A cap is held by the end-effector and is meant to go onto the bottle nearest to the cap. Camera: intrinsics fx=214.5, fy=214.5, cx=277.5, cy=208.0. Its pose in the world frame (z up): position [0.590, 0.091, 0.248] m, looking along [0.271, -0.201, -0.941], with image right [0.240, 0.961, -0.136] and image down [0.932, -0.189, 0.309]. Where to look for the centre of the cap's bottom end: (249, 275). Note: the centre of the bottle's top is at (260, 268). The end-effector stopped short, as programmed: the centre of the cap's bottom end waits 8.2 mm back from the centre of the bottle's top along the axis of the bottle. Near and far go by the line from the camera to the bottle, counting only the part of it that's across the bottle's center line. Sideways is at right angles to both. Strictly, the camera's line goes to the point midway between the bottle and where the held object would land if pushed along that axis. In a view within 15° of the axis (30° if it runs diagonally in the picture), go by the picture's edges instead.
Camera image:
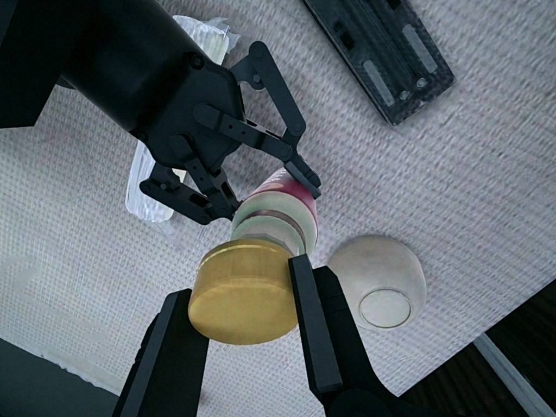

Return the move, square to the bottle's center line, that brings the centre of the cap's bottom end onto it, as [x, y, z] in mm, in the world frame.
[2.5, 2.3, 0.0]
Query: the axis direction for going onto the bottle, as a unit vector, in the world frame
[0.00, 0.00, -1.00]
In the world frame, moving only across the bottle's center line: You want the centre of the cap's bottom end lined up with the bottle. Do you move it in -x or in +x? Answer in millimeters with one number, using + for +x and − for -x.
+2.5
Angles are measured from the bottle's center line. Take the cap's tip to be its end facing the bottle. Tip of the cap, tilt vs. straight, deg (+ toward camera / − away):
10°
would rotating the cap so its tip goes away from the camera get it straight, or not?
yes
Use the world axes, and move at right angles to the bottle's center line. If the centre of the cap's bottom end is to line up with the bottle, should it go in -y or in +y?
+y
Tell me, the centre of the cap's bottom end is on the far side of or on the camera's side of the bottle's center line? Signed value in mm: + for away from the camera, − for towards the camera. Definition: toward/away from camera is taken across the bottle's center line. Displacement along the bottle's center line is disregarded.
-0.7
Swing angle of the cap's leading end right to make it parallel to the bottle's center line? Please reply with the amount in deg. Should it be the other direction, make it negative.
+16
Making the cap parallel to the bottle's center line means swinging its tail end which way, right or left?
left
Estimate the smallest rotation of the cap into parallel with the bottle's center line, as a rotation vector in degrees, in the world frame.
[8, -18, 0]
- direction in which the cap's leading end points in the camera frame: [-0.07, -0.55, 0.83]
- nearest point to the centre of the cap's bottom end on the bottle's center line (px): (255, 279)
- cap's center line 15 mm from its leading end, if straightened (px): (237, 301)
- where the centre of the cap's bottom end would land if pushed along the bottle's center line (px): (253, 264)
